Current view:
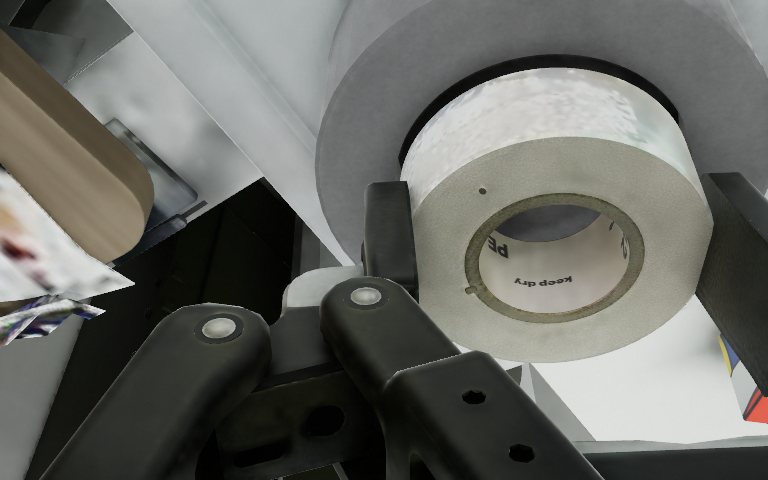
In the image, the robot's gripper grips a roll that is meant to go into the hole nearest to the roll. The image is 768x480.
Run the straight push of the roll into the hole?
No. Shift the roll 4 mm away from the camera. Then slide it straight in.
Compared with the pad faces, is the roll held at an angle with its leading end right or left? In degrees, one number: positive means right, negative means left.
4
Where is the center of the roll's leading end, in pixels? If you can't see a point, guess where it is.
(542, 190)
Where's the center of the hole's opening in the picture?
(541, 181)
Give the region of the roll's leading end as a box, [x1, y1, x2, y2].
[399, 66, 689, 291]
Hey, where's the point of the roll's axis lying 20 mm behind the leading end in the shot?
(553, 262)
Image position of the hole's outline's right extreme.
(691, 157)
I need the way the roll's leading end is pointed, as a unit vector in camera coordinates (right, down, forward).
[0.03, -0.67, 0.75]
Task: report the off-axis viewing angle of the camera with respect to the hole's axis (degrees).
40°
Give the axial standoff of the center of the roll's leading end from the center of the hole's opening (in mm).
8 mm
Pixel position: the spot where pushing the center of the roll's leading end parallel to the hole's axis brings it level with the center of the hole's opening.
(538, 164)
